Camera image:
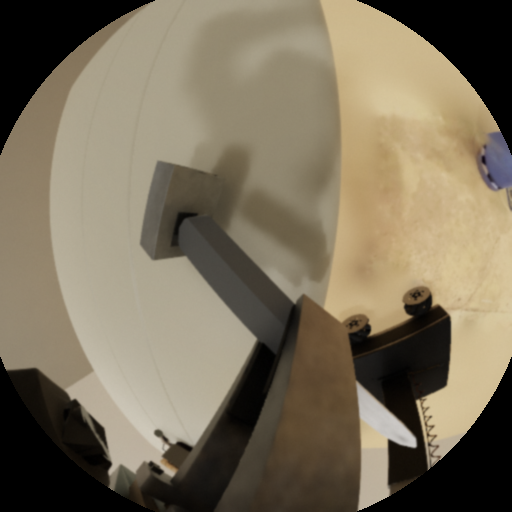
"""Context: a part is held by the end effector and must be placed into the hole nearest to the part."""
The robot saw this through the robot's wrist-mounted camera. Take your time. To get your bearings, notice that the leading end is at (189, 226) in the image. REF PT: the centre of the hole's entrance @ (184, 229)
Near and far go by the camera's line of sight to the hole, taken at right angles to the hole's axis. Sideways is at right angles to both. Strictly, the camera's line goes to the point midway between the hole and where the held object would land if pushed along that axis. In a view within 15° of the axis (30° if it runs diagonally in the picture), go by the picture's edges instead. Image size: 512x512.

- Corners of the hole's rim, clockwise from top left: (178, 212), (198, 213), (189, 245), (170, 246)
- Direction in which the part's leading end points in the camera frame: [-0.68, -0.67, 0.30]
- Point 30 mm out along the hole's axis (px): (222, 258)
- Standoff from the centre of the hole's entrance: 4 mm
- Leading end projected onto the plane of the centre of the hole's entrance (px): (184, 222)
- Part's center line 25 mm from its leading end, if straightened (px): (222, 249)
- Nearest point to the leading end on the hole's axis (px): (188, 233)
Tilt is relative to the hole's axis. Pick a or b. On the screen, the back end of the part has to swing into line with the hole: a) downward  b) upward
b
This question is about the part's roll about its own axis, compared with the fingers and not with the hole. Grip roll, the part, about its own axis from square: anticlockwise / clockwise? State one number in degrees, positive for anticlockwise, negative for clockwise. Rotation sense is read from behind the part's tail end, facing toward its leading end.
+11
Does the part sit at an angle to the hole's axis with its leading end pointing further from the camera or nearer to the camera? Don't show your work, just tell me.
Nearer
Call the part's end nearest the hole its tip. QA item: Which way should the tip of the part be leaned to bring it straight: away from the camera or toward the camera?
The tip should be leaned 9° away from the camera.
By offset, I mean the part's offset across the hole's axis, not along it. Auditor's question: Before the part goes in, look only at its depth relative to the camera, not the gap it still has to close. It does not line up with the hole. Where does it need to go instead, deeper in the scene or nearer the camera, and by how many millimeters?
Deeper in the scene, 2 mm
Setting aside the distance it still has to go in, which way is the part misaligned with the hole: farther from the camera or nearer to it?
Nearer
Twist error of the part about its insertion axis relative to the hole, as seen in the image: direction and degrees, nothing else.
counterclockwise 11°
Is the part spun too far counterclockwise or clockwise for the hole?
Counterclockwise
